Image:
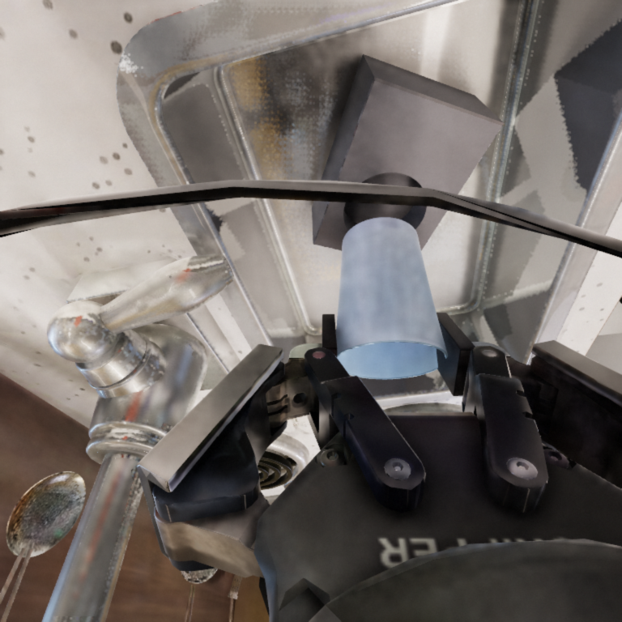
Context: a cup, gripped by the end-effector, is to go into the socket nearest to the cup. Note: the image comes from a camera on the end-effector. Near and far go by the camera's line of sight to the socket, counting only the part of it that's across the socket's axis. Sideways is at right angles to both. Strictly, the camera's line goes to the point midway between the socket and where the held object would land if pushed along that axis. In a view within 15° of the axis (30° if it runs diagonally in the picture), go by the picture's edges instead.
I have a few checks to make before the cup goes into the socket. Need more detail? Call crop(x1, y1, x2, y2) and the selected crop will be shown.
crop(240, 140, 570, 470)
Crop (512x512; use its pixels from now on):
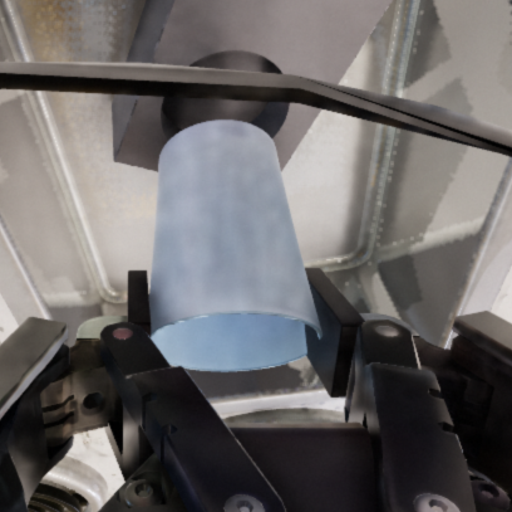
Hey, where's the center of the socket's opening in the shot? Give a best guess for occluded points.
(224, 111)
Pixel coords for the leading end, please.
(216, 157)
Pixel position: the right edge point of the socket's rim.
(289, 90)
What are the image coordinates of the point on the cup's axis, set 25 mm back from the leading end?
(221, 220)
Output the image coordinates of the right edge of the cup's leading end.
(275, 146)
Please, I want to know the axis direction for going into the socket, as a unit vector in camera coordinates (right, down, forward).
[-0.02, -0.73, 0.68]
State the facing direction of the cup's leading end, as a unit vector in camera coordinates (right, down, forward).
[0.03, -0.88, 0.47]
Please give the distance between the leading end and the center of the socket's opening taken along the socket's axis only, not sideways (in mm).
11.2
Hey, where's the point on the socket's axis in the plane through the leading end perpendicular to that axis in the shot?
(230, 130)
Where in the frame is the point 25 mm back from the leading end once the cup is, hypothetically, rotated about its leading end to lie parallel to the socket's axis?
(228, 206)
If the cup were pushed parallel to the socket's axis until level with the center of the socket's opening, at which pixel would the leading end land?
(211, 138)
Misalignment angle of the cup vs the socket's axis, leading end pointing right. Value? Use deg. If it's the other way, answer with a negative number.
+8
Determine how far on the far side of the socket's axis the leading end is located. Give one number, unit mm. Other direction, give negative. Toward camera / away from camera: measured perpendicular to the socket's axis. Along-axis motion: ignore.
+8.9
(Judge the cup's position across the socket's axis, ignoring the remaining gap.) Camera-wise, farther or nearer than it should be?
Farther
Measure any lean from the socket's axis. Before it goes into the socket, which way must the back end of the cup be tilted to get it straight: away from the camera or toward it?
The back end must be tilted 13° toward the camera.
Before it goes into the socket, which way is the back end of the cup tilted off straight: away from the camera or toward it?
The back end is tilted 13° away from the camera.
